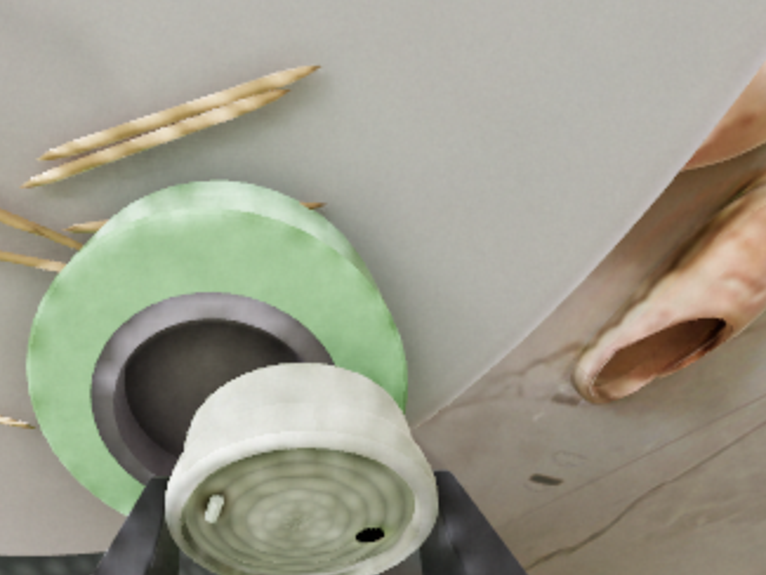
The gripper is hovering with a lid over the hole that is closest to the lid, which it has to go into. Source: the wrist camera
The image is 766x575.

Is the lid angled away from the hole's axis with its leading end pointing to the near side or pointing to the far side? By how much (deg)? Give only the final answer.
8.5 degrees to the near side
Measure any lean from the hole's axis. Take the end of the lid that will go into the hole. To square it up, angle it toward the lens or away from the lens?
Away from the lens
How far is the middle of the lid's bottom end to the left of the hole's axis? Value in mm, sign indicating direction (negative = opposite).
-18.0
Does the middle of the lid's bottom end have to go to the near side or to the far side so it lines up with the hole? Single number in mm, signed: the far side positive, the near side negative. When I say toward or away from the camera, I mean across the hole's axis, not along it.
+4.3
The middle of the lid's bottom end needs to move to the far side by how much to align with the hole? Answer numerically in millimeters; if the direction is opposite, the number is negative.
+4.3
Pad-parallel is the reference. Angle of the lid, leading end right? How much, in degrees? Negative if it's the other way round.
0.0
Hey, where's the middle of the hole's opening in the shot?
(218, 421)
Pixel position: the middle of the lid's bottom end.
(295, 453)
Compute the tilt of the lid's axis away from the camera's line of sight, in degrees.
46.6
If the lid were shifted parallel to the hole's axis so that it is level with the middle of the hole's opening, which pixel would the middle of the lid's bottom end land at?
(291, 408)
